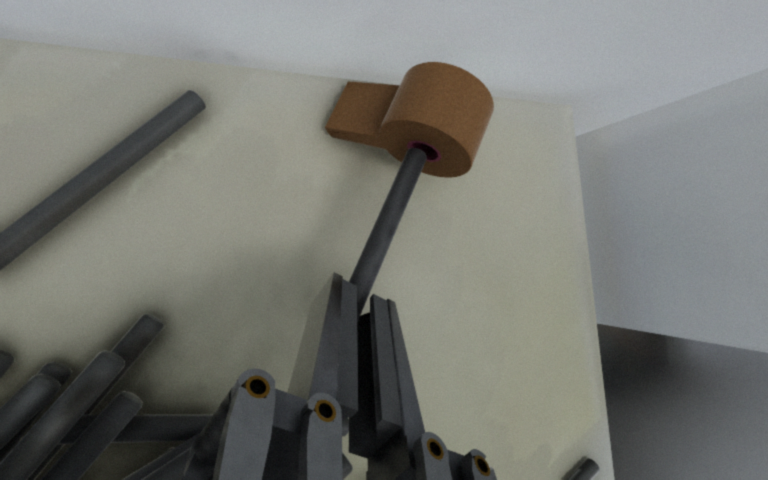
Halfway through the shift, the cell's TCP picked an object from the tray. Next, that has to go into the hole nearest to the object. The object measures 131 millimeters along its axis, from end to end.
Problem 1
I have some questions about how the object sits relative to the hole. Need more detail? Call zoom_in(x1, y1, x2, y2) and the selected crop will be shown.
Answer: zoom_in(370, 110, 470, 210)
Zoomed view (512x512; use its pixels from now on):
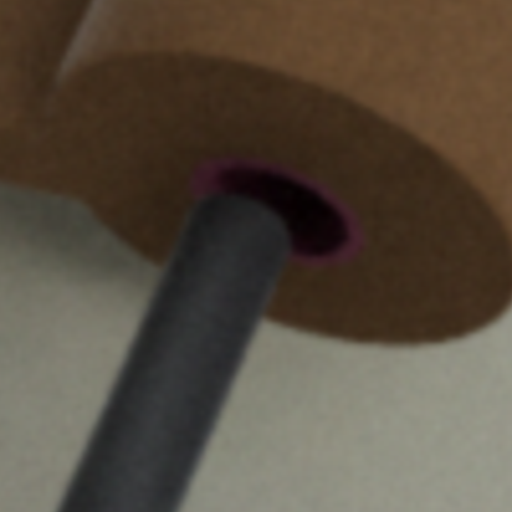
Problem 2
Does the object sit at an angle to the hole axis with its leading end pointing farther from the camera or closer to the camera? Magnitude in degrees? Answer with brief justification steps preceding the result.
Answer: Leading end at (244, 219)
30 mm back along its center line: (135, 471)
If it were straight, that would be at (132, 477)
The difference has a component of 6.5 px closer to the camera
At about 3.26 px/mm, that's 6.5 / 3.26 = 2.0 mm
Its rear end leans asin(2.0 / 30) = 4° that way, so its leading end points farther from the camera
Final answer: Farther, 4°
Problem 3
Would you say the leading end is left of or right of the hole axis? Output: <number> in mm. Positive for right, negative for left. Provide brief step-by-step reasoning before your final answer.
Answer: Leading end at (244, 219), hole at (276, 213)
Gap along the axis ≈ 1.9 mm
Pushed straight in, it lands at (251, 203)
Its miss has a component of 26.6 px left
Scale that way ≈ 9.83 px/mm
Offset = 26.6 / 9.83 = 2.7 mm
Final answer: -2.7
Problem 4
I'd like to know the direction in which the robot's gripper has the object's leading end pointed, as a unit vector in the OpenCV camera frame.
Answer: [0.38, -0.88, 0.28]
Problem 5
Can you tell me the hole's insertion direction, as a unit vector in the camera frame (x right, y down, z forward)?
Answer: [0.39, -0.90, 0.21]
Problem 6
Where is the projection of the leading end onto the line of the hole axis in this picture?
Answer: (269, 228)
